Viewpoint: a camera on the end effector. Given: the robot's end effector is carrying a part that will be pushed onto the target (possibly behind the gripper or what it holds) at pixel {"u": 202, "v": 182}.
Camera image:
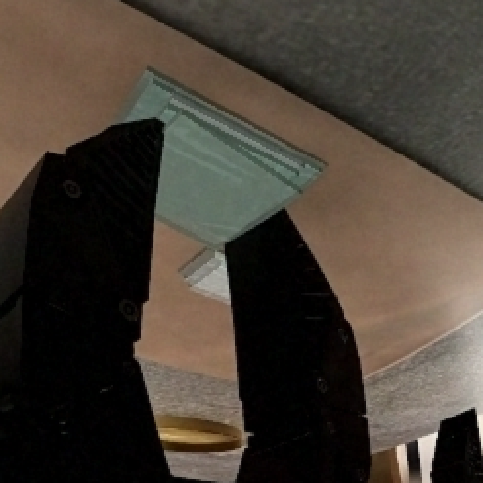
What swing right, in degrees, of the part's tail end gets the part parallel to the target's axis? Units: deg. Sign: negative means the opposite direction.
0
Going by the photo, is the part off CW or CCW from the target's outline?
It's off 7° CW.
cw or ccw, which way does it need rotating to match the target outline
ccw
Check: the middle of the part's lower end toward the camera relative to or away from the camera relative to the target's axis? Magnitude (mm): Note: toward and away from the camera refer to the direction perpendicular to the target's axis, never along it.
toward, 6 mm
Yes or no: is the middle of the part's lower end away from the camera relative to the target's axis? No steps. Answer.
no
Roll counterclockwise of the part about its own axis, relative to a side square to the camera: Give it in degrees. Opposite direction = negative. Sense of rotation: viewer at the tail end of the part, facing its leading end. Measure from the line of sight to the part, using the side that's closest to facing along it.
-35
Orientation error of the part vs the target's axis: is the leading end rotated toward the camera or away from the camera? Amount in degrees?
0 deg
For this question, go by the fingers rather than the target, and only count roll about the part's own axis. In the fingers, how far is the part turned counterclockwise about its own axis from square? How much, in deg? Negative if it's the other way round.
2
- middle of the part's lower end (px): x=202, y=187
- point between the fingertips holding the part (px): x=197, y=185
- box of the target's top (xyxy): [109, 106, 301, 239]
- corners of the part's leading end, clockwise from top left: x=105, y=182, x=183, y=107, x=301, y=188, x=216, y=245
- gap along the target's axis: 8 mm
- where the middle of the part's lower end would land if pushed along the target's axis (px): x=203, y=170
